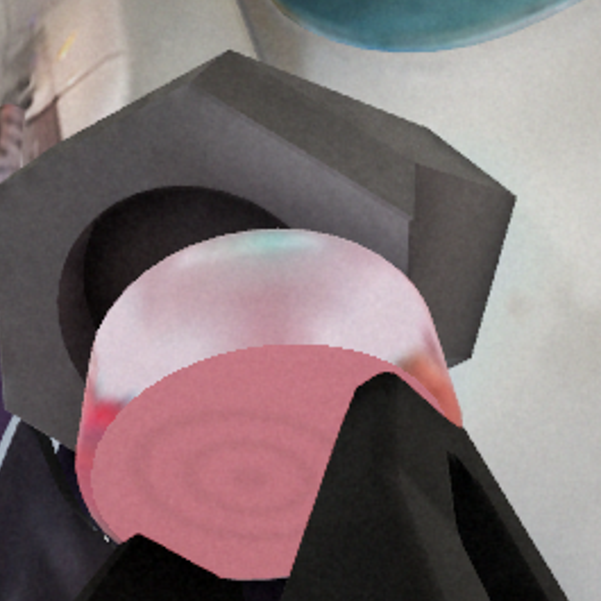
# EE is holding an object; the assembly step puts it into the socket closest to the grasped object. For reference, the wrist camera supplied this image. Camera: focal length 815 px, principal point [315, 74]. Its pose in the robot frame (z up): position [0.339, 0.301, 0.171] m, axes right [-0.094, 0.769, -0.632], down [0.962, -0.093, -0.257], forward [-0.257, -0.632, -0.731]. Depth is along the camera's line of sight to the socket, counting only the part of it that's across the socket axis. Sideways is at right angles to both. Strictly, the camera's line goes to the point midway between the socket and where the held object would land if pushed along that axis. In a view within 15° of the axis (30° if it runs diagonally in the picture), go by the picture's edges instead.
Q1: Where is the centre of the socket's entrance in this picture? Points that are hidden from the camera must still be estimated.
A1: [194, 321]
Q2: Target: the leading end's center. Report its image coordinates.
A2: [266, 355]
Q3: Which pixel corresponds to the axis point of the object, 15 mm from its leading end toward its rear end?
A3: [274, 450]
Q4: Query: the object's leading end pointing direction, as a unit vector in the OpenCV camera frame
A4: [-0.12, -0.48, 0.87]
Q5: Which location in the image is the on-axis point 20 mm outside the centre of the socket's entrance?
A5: [156, 393]
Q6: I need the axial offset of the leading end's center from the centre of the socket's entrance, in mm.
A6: 19.4 mm
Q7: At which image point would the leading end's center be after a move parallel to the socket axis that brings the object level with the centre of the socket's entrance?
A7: [288, 289]
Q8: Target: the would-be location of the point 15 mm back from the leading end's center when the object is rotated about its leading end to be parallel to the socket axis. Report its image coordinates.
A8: [243, 424]
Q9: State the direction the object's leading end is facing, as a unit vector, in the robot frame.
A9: [-0.67, -0.60, -0.44]
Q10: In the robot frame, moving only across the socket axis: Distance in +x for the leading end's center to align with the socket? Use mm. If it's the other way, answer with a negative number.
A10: 6.6
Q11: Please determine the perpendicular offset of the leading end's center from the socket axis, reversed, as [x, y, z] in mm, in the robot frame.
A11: [6.6, -14.9, 5.8]
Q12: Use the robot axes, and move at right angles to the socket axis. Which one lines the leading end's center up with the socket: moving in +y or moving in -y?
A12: -y
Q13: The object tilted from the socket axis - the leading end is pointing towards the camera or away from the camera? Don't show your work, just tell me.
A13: towards
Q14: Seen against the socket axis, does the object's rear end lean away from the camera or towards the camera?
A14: away
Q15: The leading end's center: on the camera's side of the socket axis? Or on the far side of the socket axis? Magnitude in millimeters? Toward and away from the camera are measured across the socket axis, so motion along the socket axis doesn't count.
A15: camera's side, 12.4 mm
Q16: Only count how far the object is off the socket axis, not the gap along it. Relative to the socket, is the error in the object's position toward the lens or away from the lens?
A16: Toward the lens
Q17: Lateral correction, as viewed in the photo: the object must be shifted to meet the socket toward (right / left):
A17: Left
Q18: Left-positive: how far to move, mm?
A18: 12.0 mm
